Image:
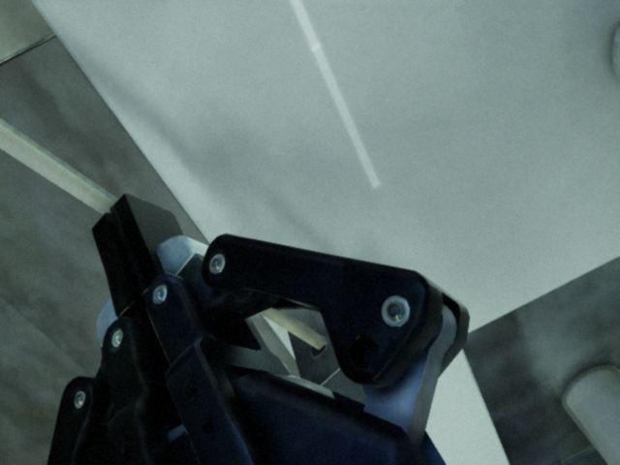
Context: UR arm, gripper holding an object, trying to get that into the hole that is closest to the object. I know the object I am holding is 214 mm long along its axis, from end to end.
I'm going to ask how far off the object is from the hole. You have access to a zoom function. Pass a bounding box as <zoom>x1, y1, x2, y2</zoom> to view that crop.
<zoom>280, 290, 380, 390</zoom>
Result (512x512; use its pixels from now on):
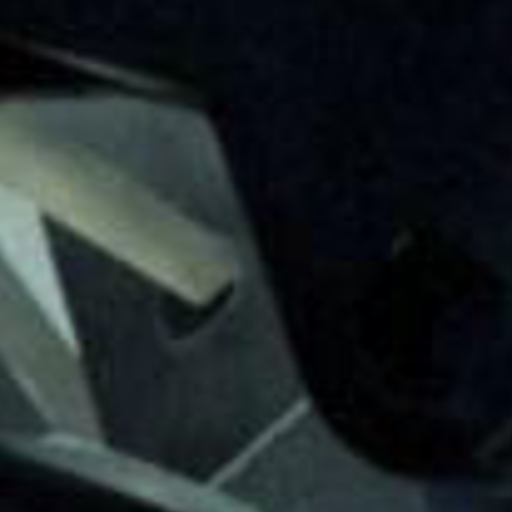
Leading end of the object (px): [210, 273]
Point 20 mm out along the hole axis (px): [26, 198]
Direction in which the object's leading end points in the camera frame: [0.66, 0.54, 0.52]
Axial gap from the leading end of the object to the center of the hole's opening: 4 mm
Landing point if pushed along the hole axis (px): [241, 290]
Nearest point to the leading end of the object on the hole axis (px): [166, 276]
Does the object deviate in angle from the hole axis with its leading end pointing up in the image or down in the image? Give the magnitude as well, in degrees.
Down, 2.9 deg
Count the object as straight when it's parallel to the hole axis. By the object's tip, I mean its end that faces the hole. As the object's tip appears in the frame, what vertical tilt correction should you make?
Tip tilted up
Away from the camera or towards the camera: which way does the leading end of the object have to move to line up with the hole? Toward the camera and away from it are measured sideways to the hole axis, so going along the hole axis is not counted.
Away
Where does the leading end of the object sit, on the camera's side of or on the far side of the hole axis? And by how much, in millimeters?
Camera's side, 5 mm
